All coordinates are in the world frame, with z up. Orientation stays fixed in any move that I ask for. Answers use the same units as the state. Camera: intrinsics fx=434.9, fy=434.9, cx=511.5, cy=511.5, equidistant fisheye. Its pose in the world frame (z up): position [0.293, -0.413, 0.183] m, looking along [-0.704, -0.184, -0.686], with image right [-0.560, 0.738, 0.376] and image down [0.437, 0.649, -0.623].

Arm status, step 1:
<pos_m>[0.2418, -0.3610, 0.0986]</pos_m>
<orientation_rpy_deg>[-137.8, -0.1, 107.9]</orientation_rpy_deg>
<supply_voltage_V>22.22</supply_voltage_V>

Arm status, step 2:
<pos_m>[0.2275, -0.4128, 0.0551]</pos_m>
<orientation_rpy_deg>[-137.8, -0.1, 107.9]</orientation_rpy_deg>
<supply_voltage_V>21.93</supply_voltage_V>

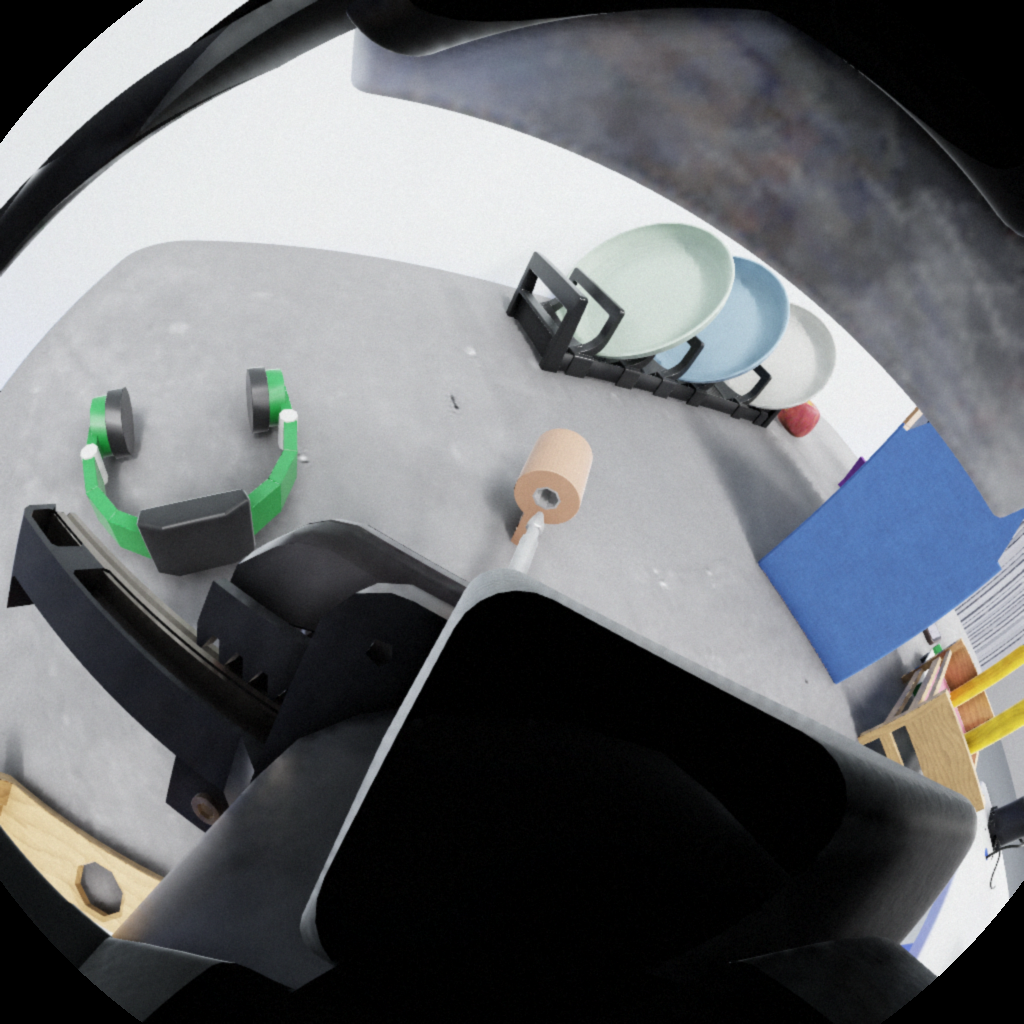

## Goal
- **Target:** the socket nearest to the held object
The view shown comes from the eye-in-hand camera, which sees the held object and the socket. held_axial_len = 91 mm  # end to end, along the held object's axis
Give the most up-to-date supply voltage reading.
21.93 V
